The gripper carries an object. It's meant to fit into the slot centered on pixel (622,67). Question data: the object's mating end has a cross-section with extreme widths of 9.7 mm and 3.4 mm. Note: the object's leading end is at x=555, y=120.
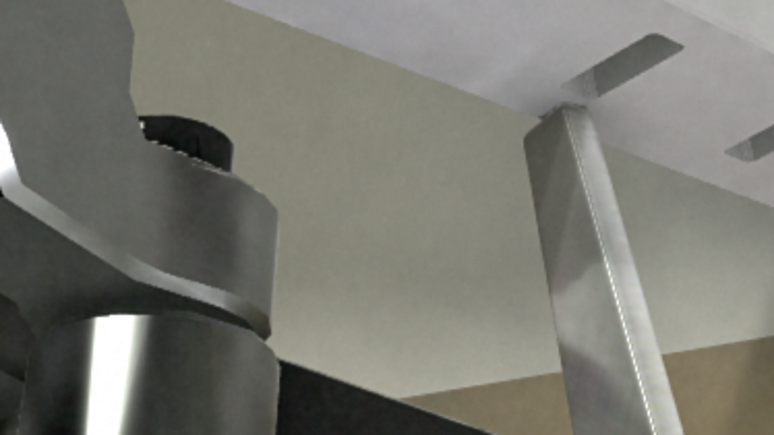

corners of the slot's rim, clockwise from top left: x=557, y=86, x=653, y=31, x=687, y=47, x=592, y=100
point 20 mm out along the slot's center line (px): x=663, y=283
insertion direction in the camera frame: [-0.18, -0.86, 0.47]
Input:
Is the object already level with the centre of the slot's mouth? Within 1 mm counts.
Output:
yes
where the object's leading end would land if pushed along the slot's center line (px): x=555, y=120
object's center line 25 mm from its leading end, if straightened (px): x=600, y=387
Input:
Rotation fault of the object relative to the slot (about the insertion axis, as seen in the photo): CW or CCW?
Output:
CCW
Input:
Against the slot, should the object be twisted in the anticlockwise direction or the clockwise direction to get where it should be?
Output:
clockwise
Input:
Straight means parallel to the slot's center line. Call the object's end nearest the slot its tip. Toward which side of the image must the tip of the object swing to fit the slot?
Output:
Right
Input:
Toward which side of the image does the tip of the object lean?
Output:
Left
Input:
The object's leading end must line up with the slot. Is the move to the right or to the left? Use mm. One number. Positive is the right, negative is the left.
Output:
6.5
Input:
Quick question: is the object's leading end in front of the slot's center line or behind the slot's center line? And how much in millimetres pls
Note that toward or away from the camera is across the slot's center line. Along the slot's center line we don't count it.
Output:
behind, 7.5 mm
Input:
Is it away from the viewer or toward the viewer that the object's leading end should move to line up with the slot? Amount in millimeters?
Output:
toward, 7.5 mm
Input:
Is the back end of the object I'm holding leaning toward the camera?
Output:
Yes.
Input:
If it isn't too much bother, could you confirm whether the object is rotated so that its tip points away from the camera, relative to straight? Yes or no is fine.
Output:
Yes
